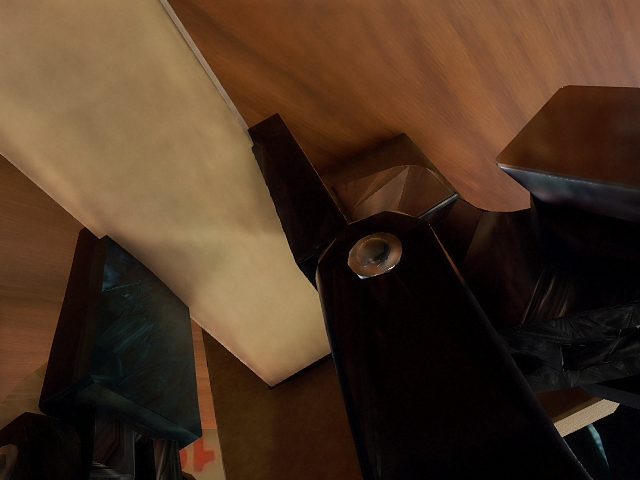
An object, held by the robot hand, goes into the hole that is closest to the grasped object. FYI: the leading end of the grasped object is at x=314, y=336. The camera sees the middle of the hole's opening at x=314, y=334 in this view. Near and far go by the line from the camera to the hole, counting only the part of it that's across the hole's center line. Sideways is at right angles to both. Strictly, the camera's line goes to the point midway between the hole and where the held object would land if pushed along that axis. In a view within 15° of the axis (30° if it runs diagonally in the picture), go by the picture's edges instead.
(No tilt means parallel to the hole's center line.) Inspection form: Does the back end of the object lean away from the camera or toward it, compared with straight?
The back end leans 9° away from the camera.
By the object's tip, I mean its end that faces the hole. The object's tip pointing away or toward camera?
toward
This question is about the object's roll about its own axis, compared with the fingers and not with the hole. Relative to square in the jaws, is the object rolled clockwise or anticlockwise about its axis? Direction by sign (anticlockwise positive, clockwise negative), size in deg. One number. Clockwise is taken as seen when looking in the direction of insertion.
1
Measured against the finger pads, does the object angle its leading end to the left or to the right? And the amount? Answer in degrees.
Right, 1°
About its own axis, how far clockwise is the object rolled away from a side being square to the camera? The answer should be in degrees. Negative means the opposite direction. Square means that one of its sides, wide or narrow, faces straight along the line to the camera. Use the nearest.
15
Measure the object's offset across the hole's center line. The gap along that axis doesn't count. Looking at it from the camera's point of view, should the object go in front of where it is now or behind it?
behind
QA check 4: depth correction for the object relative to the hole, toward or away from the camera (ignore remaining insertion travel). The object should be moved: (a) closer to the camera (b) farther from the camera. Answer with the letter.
b
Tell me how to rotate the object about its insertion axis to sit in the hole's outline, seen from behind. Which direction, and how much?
Clockwise, 3 degrees
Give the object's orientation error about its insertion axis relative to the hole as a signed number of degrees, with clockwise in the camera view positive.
-3°
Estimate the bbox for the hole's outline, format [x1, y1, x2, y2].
[254, 281, 381, 391]
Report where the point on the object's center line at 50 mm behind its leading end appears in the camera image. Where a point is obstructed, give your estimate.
x=195, y=200
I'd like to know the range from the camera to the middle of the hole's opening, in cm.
11.3 cm
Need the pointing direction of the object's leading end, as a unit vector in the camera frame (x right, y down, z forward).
[0.43, 0.65, 0.63]
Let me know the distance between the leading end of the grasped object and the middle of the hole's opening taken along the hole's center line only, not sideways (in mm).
2 mm
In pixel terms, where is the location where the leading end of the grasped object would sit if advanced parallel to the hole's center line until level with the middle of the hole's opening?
x=317, y=339
